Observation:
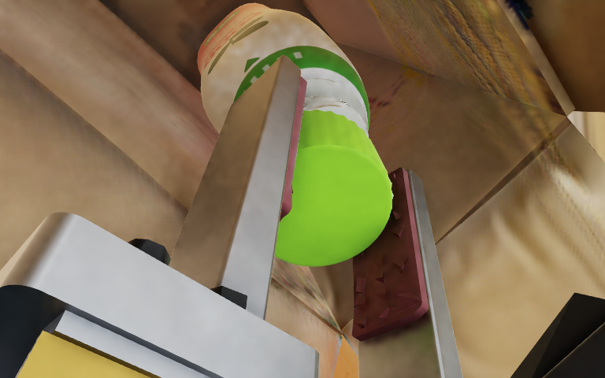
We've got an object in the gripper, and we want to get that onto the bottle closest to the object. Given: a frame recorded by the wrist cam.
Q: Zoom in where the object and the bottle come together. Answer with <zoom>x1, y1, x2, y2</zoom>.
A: <zoom>150, 10, 420, 280</zoom>
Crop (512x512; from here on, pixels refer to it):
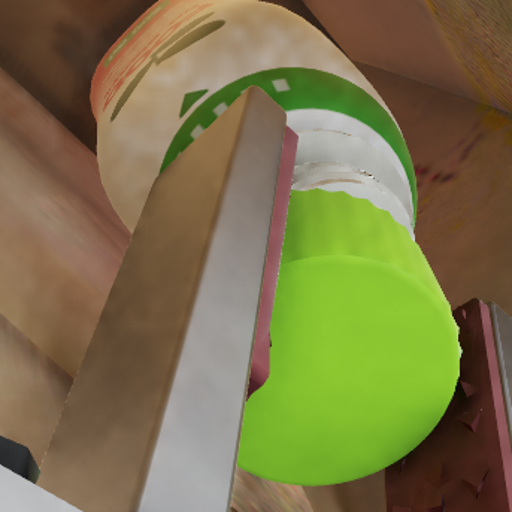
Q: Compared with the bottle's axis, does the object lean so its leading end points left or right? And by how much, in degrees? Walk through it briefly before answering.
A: Leading end at [305, 308]
10 mm back along its center line: [317, 350]
If it were straight, that would be at [326, 340]
The difference has a component of 8.4 px left
At about 8.55 px/mm, that's 8.4 / 8.55 = 1.0 mm
Its tail end leans asin(1.0 / 10) = 6° that way, so its leading end points right
=> 6° right
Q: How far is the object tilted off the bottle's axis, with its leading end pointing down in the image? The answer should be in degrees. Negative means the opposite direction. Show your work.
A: Leading end at [305, 308]
10 mm back along its center line: [317, 350]
If it were straight, that would be at [326, 340]
The difference has a component of 10.0 px down in the image
At about 8.03 px/mm, that's 10.0 / 8.03 = 1.2 mm
Its tail end leans asin(1.2 / 10) = 7° that way, so its leading end points up in the image
=> -7
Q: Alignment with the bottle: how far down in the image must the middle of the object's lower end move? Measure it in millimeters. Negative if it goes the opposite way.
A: 2.5
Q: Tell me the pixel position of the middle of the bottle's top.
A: [338, 263]
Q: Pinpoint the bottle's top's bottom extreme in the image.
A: [336, 339]
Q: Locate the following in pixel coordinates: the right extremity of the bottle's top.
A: [417, 257]
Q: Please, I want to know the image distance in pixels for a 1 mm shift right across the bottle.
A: 6.4
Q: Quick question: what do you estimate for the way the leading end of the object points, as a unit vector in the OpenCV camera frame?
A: [-0.12, -0.51, 0.85]
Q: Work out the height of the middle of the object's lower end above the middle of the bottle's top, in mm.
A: 23.3
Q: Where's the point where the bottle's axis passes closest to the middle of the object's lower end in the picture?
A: [387, 320]
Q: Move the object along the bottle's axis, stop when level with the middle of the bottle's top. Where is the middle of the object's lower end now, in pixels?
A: [268, 251]
